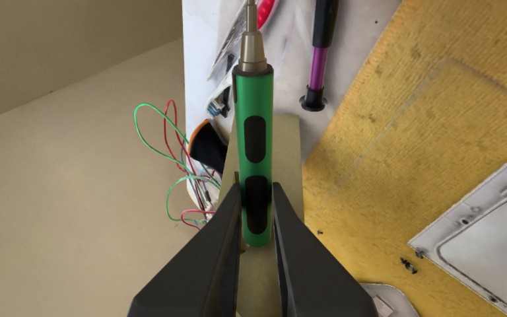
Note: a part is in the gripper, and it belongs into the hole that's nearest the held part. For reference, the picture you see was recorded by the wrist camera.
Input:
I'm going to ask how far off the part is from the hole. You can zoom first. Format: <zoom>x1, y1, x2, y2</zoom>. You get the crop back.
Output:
<zoom>180, 160, 310, 290</zoom>
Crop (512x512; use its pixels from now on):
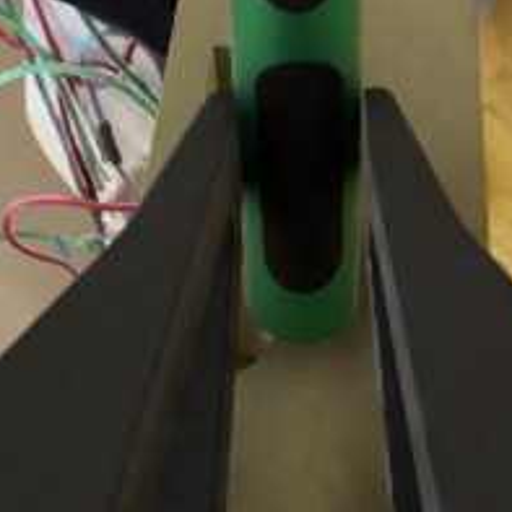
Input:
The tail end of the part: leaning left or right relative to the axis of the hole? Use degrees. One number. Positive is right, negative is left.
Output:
1
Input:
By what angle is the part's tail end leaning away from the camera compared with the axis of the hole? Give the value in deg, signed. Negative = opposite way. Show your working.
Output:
If it were straight, the part would be seen about 28° from end-on
It's seen about 40° from end-on
Its tail end leans 40 - 28 = 12° away from the camera, so its leading end points toward the camera
Final answer: 12
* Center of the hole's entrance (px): (215, 315)
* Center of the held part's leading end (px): (303, 301)
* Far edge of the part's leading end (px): (297, 259)
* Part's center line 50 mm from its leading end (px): (295, 22)
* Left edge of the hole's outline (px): (150, 321)
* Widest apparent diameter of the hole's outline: 128 px
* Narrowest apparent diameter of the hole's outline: 116 px
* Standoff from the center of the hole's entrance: 3.1 mm
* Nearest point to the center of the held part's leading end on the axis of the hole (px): (213, 305)
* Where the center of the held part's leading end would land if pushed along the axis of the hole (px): (303, 311)
